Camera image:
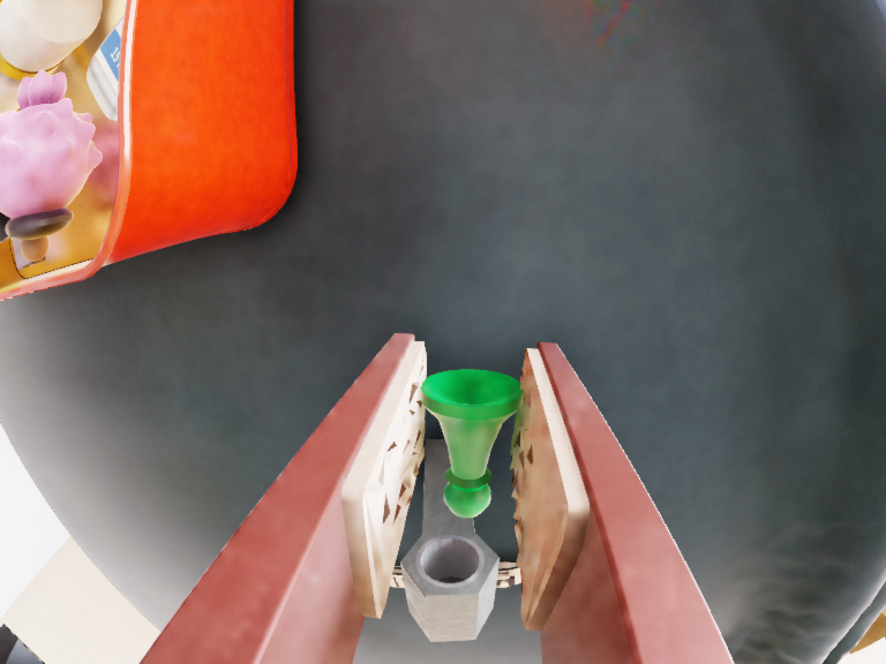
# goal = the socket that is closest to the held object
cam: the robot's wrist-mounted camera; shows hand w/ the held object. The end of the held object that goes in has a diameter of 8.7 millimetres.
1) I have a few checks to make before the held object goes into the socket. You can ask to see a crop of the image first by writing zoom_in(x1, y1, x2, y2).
zoom_in(300, 320, 640, 660)
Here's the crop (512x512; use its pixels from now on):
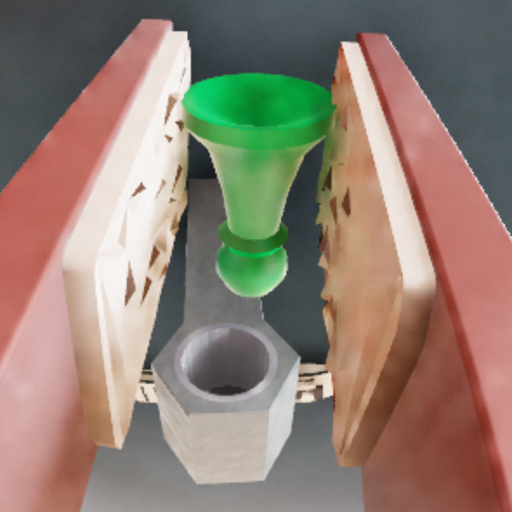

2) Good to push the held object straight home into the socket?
No. Tilt the held object's rear end 7° nearer to the camera, pivoting on its leading end. Shift the held object 0.32 cm to the left and 0.29 cm nearer to the camera. Then slide it straight in.
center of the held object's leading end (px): (250, 287)
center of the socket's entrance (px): (225, 360)
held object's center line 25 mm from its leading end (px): (258, 109)
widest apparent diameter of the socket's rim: 89 px
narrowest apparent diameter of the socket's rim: 67 px
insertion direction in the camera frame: [0.02, 0.94, 0.35]
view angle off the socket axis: 36°
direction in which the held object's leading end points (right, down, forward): [-0.01, 0.97, 0.23]
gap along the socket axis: 1.23 cm
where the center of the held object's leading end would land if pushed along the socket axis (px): (249, 344)
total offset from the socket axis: 0.44 cm
